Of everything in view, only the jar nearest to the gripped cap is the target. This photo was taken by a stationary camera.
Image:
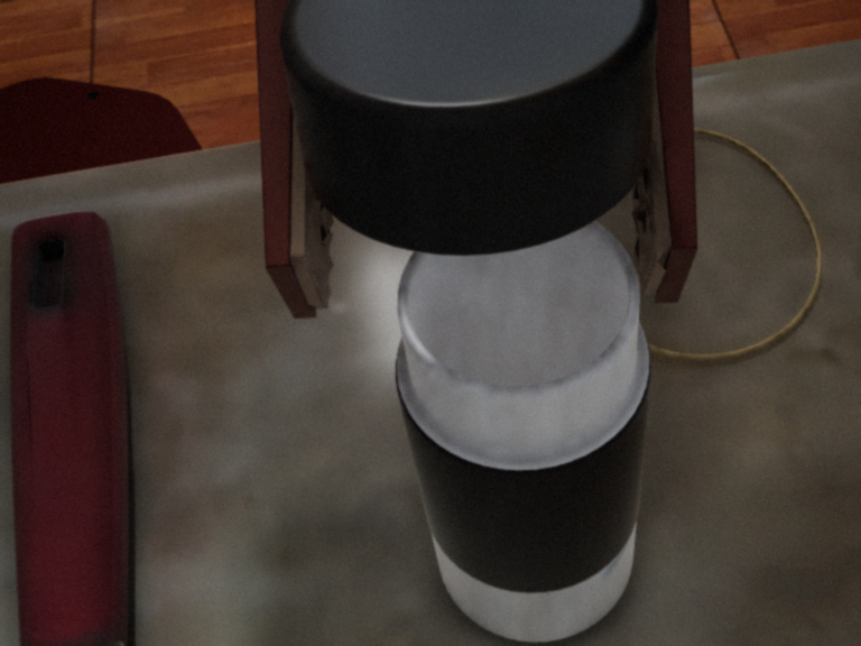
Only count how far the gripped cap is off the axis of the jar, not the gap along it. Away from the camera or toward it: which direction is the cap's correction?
Away from the camera.
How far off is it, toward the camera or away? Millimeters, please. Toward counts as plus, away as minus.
+1.6 mm
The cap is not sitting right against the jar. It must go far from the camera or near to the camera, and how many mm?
Far from the camera, by 1.6 mm.
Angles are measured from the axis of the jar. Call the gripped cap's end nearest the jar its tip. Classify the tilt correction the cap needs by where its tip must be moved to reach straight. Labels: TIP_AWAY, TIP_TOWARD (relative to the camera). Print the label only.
TIP_AWAY
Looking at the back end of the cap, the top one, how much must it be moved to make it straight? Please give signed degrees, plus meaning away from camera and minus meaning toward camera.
-10°
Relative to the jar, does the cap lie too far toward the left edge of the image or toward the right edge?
It lies too far toward the left edge.
